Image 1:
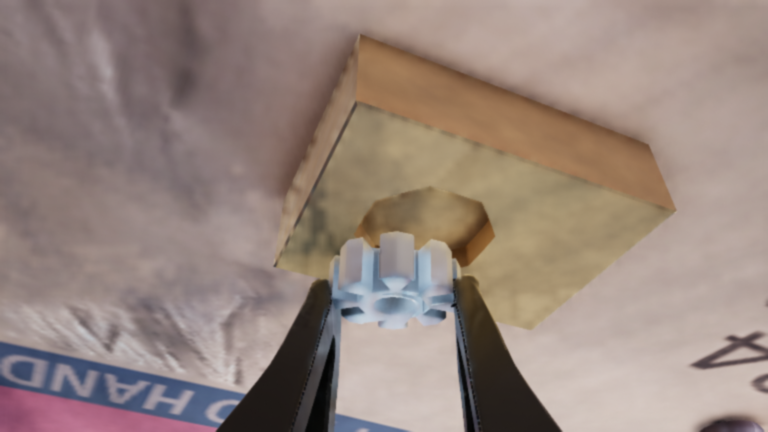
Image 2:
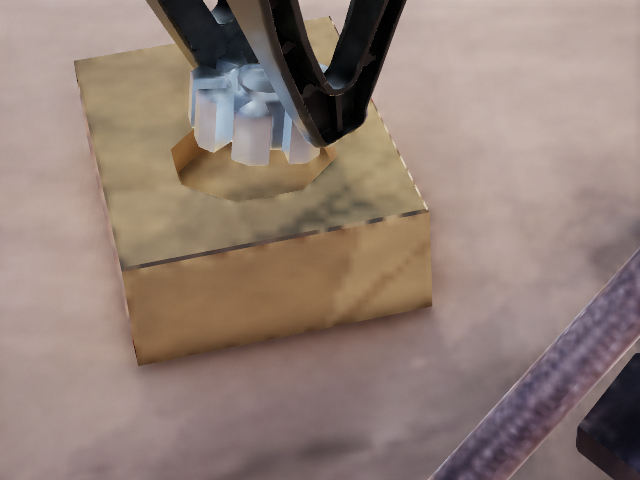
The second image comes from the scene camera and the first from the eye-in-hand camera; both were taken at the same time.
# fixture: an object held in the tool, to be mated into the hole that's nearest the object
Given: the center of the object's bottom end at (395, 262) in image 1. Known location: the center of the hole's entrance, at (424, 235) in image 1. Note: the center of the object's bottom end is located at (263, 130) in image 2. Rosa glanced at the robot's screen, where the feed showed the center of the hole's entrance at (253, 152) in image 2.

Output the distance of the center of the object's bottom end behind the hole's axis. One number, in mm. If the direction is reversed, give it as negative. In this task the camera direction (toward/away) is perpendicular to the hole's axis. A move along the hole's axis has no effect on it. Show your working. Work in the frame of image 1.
Image 1: leading end at (395, 262), hole at (424, 235)
Image 2: leading end at (263, 130), hole at (253, 152)
Let g be the gap along the axis, d the offset away from image 1's camera, and s the offset to the right in image 1
s ≈ -7.9 mm
In image 1 it looks 6.4 mm out along the axis: 0.78 g + 0.63 d + 0.02 s = 6.4
In image 2 it looks 2.6 mm across the axis (right is positive): 0.82 d - 0.57 s = 2.6
Solving: g = 10.3 mm, d = -2.3 mm
Answer: -2.3

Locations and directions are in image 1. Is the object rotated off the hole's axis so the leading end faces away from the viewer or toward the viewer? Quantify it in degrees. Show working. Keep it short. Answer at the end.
If it were straight, the object would be seen about 53° from end-on
It's seen about 63° from end-on
Its tail end leans 63 - 53 = 10° away from the viewer, so its leading end points toward the viewer
Answer: 10° toward
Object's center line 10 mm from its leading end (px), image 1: (394, 298)
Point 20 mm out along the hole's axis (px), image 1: (427, 298)
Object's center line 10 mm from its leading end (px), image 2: (266, 89)
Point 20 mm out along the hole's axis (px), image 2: (245, 74)
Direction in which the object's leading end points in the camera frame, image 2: [-0.08, 0.85, 0.53]
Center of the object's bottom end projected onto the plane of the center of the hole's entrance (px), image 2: (267, 170)
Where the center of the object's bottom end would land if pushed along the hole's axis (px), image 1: (394, 230)

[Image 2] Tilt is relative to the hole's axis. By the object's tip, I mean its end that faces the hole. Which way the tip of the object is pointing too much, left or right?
It points too much to the left.

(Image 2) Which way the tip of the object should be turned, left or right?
It should be turned to the right.
